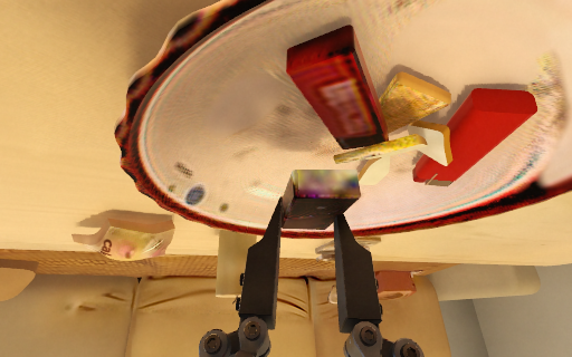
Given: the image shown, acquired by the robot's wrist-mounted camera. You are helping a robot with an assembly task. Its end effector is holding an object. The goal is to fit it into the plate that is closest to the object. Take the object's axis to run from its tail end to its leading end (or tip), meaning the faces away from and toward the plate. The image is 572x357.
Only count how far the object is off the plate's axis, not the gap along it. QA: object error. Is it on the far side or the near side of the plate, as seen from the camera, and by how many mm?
Near side, 14 mm
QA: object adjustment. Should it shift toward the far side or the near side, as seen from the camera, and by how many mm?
Far side, 14 mm
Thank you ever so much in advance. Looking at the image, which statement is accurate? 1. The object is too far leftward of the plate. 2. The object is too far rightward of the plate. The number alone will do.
1
